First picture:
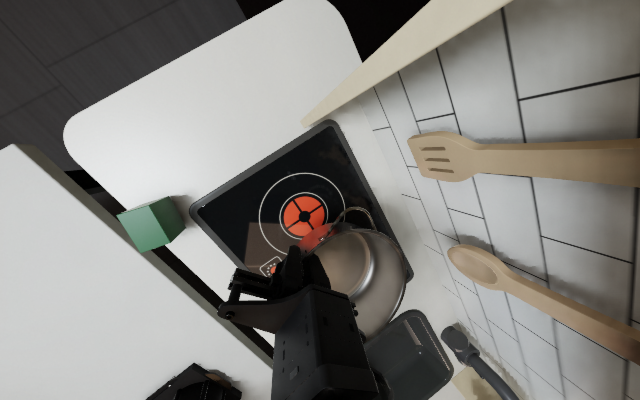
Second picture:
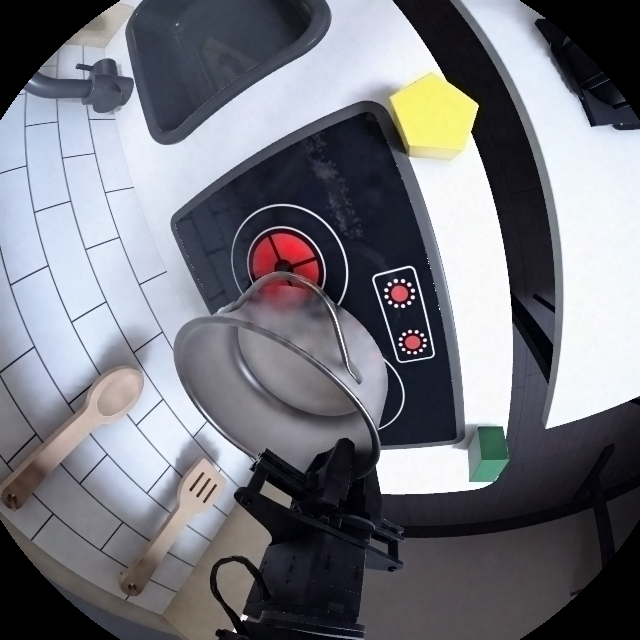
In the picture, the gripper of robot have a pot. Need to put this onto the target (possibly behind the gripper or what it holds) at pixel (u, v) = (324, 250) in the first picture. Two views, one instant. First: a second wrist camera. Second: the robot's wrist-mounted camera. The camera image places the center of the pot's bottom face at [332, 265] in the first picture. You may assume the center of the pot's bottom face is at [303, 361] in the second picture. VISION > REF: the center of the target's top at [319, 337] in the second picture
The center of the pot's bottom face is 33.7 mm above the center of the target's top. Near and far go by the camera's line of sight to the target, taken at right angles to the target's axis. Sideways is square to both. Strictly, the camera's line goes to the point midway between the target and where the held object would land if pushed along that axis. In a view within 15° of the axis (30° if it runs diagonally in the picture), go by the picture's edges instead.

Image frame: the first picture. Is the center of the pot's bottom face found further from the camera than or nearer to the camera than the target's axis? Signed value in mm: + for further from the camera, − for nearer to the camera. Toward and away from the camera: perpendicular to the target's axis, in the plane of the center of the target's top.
+2.1
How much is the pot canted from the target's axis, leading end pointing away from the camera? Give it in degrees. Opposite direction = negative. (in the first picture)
+2
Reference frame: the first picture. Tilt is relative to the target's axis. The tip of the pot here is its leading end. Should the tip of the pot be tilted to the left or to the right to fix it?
The tip should be tilted to the right.
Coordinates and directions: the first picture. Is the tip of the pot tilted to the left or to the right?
The tip is tilted to the left.
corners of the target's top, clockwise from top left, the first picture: [194, 210], [332, 123], [411, 276], [318, 346]
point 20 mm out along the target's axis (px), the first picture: [329, 257]
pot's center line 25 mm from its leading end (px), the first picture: [341, 277]
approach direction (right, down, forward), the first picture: [-0.26, -0.23, 0.94]
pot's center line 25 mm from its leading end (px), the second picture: [284, 387]
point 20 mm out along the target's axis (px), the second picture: [309, 352]
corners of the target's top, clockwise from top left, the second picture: [173, 223], [372, 108], [457, 439], [293, 444]
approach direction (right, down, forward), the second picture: [0.32, -0.45, 0.83]
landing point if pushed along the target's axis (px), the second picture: [320, 334]
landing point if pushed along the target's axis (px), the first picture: [324, 252]
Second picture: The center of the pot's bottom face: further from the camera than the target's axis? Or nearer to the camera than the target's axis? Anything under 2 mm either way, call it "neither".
nearer
